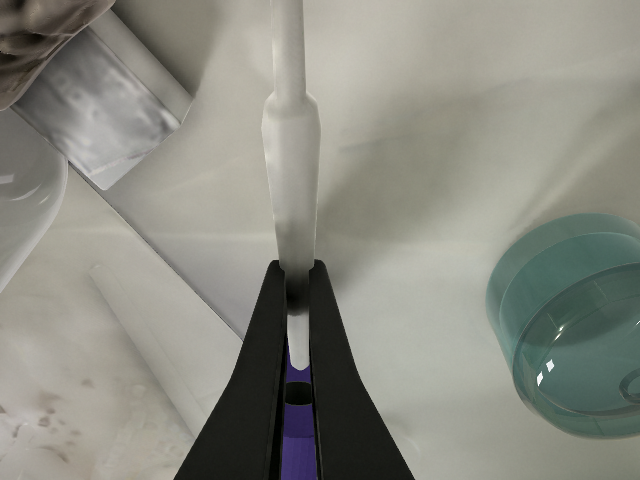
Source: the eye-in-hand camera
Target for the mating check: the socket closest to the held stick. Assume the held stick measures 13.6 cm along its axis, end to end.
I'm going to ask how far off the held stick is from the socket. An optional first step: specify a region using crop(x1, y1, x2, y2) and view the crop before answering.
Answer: crop(230, 270, 400, 440)
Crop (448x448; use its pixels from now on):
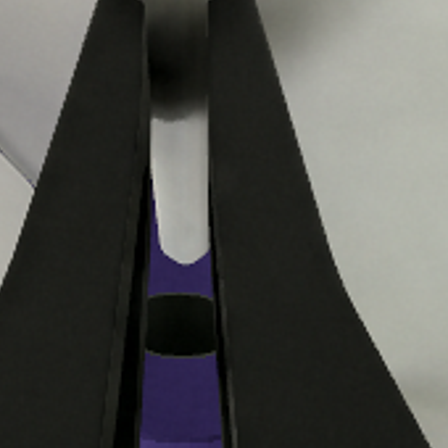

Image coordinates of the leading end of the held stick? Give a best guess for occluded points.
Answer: [186, 254]

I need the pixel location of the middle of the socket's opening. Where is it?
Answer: [180, 324]

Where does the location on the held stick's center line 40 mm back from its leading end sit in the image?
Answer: [179, 55]

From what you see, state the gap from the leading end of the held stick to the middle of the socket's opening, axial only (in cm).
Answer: 1.26 cm

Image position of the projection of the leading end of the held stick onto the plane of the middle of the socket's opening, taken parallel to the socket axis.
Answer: [179, 336]

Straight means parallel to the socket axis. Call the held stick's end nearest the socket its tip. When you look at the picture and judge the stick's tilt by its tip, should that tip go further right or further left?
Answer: The tip should go further left.

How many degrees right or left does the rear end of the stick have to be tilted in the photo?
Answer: 3° right.

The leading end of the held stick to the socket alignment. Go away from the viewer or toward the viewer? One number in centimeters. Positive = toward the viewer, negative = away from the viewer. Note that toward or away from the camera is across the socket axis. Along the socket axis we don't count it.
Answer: -0.18

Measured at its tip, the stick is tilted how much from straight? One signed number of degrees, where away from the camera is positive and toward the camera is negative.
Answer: +21°

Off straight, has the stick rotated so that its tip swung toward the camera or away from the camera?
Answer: Away from the camera

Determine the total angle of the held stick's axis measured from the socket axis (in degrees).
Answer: 21°
